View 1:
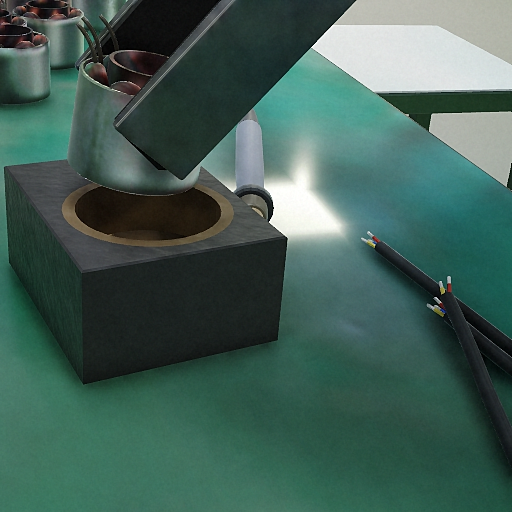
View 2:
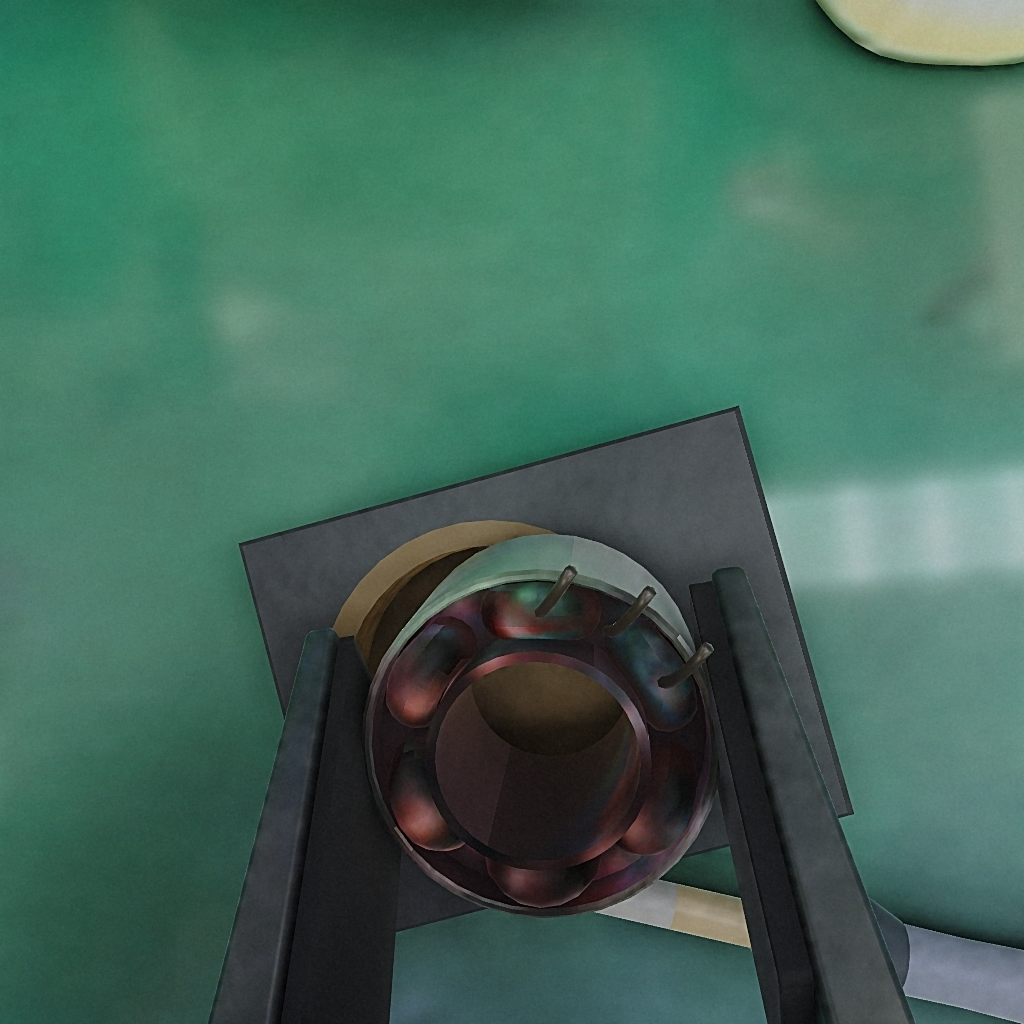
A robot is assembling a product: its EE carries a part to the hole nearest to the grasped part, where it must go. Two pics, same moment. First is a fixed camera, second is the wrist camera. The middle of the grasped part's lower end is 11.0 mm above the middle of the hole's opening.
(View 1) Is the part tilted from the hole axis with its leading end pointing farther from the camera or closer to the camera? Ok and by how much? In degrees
1° farther

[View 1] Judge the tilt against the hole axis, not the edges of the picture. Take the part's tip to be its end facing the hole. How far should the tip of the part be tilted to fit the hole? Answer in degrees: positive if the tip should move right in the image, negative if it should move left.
+8°

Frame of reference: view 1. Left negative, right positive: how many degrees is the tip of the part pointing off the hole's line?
-8°

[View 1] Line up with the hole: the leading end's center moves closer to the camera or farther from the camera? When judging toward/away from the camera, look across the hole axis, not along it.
closer

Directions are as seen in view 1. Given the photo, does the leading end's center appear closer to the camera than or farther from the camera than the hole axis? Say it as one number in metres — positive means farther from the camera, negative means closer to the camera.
0.0095
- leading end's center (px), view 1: [133, 167]
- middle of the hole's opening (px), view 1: [148, 208]
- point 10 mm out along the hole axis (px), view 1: [149, 181]
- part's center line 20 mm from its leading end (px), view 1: [142, 112]
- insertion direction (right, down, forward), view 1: [-0.07, 0.89, 0.45]
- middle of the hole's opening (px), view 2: [490, 693]
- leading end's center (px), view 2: [550, 676]
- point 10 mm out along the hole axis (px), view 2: [486, 703]
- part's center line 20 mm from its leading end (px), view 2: [544, 717]
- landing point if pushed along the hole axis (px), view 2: [551, 667]
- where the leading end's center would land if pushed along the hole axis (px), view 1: [132, 196]

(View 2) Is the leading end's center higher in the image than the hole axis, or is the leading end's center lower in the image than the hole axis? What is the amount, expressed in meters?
0.0044 m higher

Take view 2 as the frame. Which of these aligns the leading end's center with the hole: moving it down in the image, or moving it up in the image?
down
